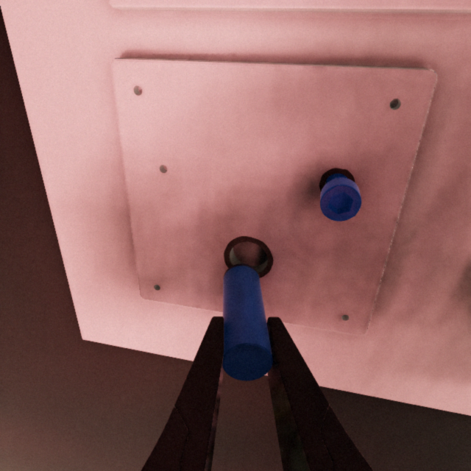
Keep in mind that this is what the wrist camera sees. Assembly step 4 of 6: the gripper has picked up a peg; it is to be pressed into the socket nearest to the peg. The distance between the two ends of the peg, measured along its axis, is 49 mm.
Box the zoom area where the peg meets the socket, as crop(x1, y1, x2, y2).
crop(140, 210, 340, 410)
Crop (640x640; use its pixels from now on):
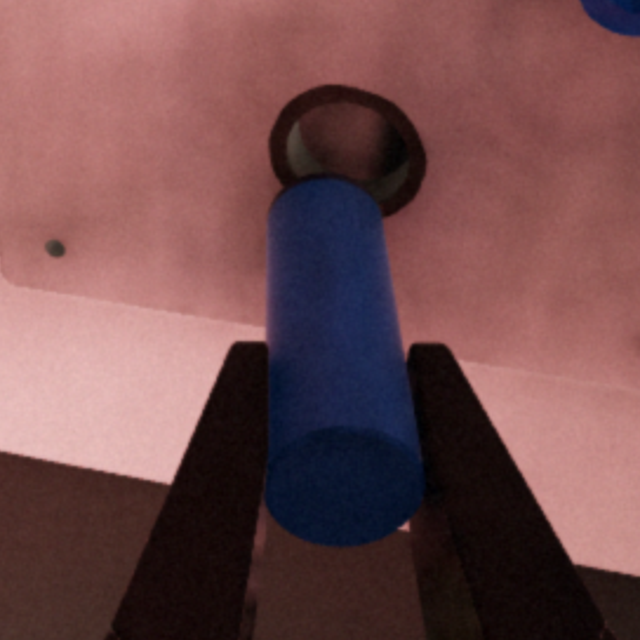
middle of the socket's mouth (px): [346, 157]
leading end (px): [324, 220]
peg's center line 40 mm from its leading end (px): [338, 423]
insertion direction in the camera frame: [0.21, -0.45, 0.87]
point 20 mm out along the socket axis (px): [317, 242]
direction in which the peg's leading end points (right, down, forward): [-0.02, -0.42, 0.91]
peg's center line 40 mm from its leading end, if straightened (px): [250, 429]
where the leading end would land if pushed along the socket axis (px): [328, 208]
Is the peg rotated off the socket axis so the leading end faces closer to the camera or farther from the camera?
farther
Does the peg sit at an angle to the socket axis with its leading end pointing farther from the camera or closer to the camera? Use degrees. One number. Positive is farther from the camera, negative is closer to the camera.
6
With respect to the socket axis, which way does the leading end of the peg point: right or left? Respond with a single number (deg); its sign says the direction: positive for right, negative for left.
-12
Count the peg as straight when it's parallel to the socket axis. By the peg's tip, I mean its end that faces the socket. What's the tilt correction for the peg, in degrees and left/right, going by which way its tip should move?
12° right
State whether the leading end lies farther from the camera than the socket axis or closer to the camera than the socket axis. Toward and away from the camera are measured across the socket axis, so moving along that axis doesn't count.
farther
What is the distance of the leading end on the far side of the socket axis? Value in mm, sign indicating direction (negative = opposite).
9.0
